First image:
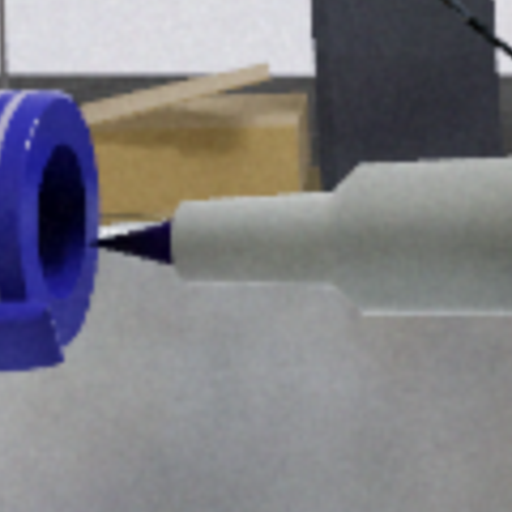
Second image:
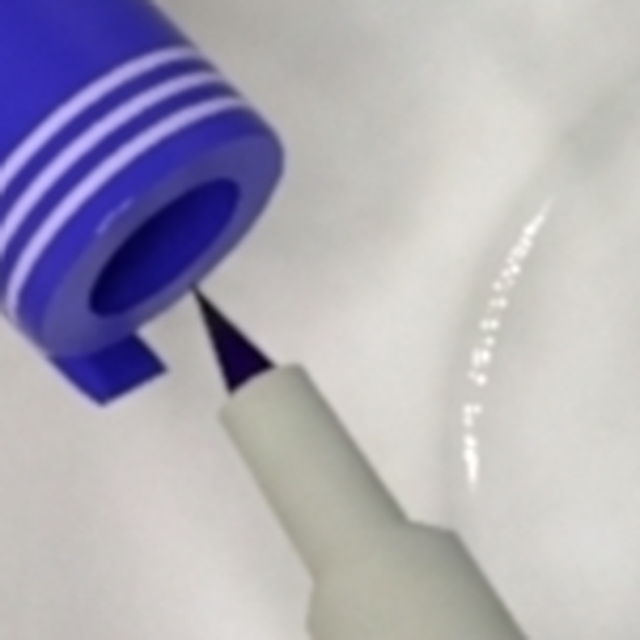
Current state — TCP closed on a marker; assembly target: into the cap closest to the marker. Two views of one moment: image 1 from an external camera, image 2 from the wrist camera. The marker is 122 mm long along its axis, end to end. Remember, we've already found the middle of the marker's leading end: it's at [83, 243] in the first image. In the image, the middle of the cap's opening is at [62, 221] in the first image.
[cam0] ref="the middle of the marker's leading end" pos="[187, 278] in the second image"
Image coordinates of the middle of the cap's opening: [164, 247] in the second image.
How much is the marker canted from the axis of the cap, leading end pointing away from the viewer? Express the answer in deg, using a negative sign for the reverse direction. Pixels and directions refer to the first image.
8.5

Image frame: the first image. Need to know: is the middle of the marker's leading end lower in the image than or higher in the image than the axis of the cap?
lower

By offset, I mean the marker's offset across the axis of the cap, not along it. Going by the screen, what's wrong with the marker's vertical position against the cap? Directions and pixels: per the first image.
It's low

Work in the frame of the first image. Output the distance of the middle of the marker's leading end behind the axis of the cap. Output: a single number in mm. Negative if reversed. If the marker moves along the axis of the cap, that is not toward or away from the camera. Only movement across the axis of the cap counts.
-0.4

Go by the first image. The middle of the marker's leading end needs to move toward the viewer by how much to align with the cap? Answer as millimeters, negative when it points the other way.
-0.4

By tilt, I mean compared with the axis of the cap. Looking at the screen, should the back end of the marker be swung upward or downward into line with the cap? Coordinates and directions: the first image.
downward

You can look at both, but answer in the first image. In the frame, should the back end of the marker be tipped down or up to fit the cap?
down
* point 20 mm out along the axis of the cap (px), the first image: [338, 228]
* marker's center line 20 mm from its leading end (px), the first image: [351, 239]
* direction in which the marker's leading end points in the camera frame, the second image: [-0.54, -0.81, 0.22]
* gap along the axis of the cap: 1.8 mm
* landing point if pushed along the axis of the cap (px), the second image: [167, 256]
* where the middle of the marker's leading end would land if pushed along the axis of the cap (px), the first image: [60, 242]
